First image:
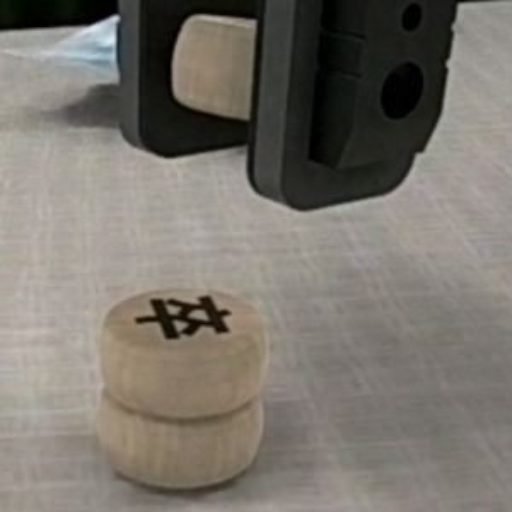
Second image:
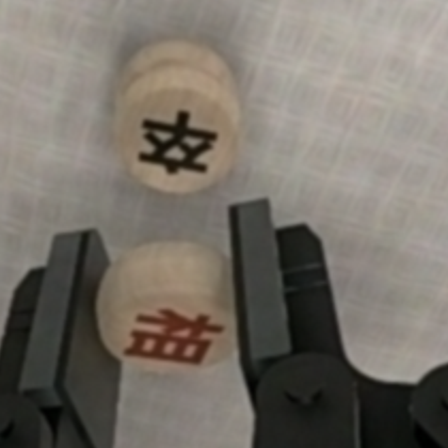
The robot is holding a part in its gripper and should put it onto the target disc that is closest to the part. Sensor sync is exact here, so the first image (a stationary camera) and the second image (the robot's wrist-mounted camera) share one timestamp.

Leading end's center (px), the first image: (258, 112)
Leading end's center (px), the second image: (172, 283)
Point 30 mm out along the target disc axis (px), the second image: (168, 240)
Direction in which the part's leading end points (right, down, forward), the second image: [-0.04, -0.62, 0.79]
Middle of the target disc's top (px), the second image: (177, 143)
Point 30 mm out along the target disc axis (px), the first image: (185, 104)
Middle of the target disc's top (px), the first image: (183, 316)
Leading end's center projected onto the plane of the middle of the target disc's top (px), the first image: (250, 303)
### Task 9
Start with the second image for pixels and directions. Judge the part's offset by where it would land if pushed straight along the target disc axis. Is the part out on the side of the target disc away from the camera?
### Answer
Yes
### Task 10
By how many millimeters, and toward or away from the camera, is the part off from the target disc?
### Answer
10.7 mm away from the camera.
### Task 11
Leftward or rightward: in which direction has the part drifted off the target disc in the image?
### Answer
Rightward
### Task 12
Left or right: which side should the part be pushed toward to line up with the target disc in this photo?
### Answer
left
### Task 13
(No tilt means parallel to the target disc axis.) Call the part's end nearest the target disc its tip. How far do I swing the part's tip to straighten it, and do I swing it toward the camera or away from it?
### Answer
10.9°, away from the camera
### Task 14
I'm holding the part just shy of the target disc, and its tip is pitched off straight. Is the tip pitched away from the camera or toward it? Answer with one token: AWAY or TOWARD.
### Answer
TOWARD
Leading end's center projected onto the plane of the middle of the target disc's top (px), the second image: (179, 191)
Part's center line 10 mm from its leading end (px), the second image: (174, 332)
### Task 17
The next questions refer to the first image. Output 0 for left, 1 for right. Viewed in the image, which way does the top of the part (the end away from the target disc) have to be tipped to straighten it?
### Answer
0
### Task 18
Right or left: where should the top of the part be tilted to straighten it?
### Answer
left
